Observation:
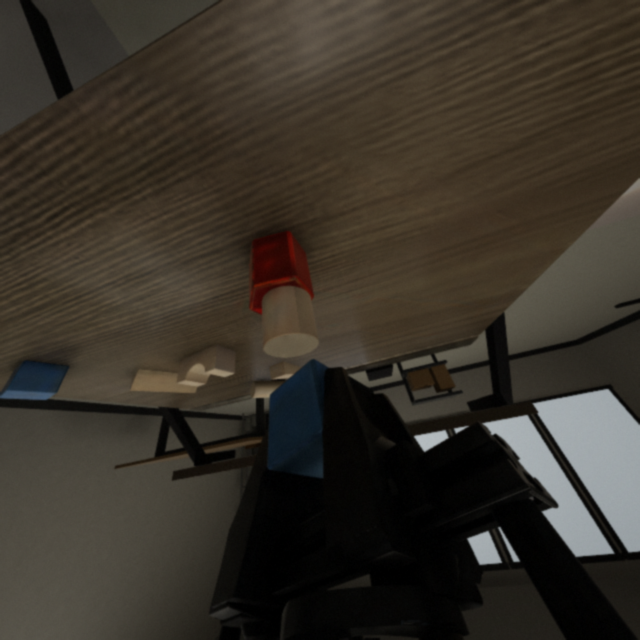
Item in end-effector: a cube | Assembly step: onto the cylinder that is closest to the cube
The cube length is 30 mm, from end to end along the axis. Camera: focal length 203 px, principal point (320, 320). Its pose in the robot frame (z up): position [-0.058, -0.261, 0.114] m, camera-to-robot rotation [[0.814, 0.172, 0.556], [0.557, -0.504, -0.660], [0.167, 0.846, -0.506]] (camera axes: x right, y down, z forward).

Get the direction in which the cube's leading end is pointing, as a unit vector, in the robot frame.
[0.21, -0.34, -0.92]
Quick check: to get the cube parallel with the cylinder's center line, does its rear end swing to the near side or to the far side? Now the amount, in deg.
far side, 24°
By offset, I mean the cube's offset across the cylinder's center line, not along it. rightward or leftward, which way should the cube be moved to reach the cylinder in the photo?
leftward
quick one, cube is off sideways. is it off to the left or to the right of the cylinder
to the right
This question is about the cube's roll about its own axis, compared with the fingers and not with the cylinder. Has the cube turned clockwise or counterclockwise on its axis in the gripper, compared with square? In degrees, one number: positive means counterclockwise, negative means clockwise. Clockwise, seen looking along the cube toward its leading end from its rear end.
-6
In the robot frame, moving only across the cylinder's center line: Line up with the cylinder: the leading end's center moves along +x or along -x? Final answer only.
-x
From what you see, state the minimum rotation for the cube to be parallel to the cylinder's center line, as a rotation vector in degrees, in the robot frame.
[20, 12, 0]
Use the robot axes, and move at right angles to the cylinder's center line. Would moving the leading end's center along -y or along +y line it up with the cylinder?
-y
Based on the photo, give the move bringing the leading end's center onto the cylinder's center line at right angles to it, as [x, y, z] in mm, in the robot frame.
[-6.5, -4.2, 0.0]
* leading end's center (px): (312, 387)
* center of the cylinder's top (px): (291, 347)
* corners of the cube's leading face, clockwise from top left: (268, 394), (312, 356), (354, 381), (312, 412)
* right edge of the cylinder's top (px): (319, 343)
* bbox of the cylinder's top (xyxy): [262, 334, 319, 357]
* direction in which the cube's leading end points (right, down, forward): [-0.17, -0.57, 0.81]
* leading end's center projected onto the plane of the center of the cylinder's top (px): (306, 345)
